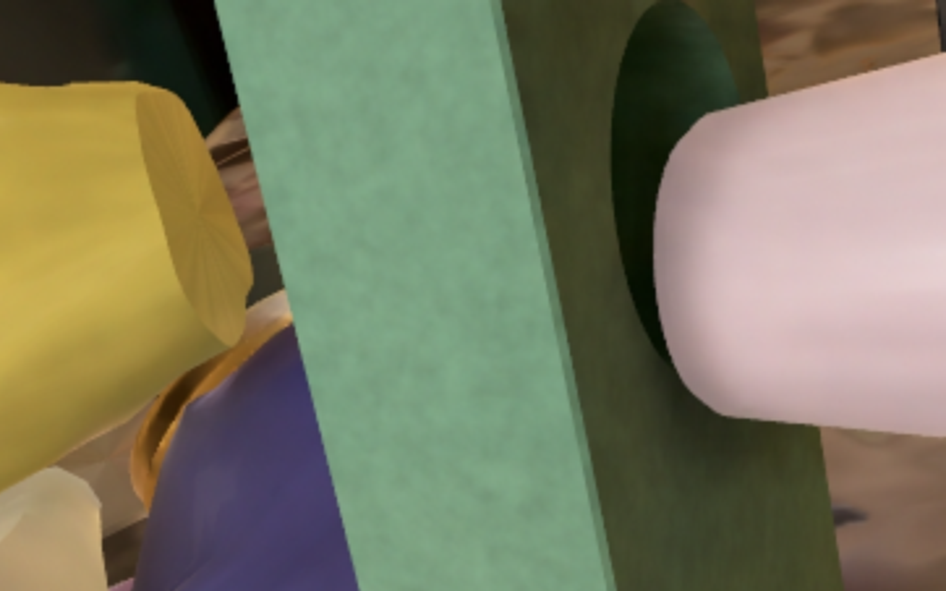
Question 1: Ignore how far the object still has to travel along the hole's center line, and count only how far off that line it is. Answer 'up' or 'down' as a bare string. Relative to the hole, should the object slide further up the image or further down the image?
up

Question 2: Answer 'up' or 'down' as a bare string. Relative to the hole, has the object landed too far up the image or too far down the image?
down

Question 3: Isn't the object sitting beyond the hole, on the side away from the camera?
Yes
